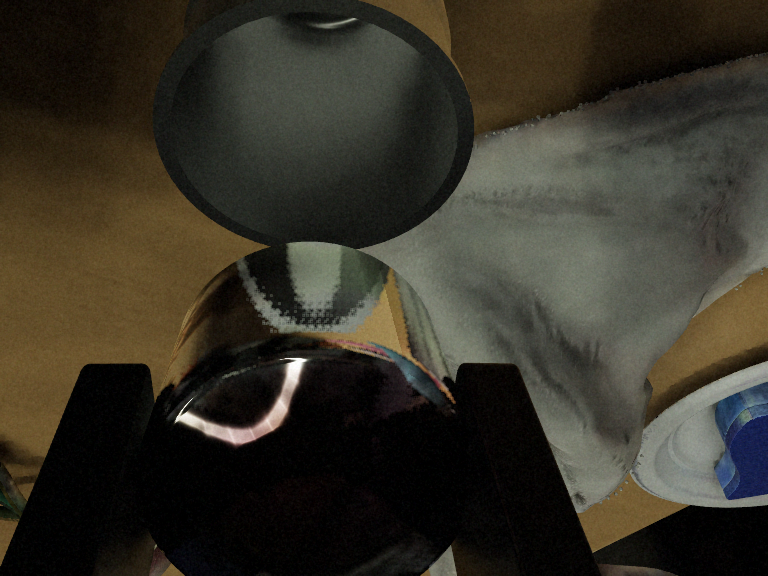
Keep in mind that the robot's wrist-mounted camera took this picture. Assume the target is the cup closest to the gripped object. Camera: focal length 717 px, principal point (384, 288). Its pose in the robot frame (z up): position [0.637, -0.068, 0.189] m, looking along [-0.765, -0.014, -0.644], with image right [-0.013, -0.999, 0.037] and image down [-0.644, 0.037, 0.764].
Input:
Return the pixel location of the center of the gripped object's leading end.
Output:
(309, 361)
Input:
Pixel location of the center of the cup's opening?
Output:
(316, 143)
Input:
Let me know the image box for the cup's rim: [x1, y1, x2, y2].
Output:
[171, 10, 457, 240]
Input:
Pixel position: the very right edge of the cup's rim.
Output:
(455, 151)
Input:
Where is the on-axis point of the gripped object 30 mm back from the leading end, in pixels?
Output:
(308, 495)
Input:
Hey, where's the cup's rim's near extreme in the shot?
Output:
(321, 10)
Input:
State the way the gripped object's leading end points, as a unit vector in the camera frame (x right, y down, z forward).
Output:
[-0.09, -0.39, 0.92]
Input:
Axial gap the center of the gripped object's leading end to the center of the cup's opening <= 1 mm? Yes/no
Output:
no
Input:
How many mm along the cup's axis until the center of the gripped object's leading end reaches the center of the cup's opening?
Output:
45 mm
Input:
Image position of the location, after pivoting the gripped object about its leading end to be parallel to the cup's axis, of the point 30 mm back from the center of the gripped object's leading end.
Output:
(302, 569)
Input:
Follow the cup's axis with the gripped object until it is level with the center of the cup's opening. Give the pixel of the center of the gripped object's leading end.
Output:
(316, 160)
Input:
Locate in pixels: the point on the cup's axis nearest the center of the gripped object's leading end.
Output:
(308, 345)
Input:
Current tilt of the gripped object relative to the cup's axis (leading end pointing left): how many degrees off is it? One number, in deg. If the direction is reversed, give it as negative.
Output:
1
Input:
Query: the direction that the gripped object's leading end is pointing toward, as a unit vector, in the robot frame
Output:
[-0.45, 0.07, -0.89]
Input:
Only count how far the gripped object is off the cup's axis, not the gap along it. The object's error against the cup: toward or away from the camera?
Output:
Away
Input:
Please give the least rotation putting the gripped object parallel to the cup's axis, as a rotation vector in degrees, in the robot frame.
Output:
[-4, -27, 0]
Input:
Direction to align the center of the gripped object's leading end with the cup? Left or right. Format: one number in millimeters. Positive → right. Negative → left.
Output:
0
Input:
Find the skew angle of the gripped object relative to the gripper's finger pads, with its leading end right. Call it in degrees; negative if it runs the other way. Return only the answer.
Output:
1
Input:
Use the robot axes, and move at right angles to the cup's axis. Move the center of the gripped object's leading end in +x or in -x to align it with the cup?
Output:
+x
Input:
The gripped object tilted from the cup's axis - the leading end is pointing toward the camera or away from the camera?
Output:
away
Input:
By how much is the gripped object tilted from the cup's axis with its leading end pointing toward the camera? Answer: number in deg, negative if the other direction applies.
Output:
-27
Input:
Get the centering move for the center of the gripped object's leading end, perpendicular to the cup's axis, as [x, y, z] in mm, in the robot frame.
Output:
[4.0, -0.3, 0.0]
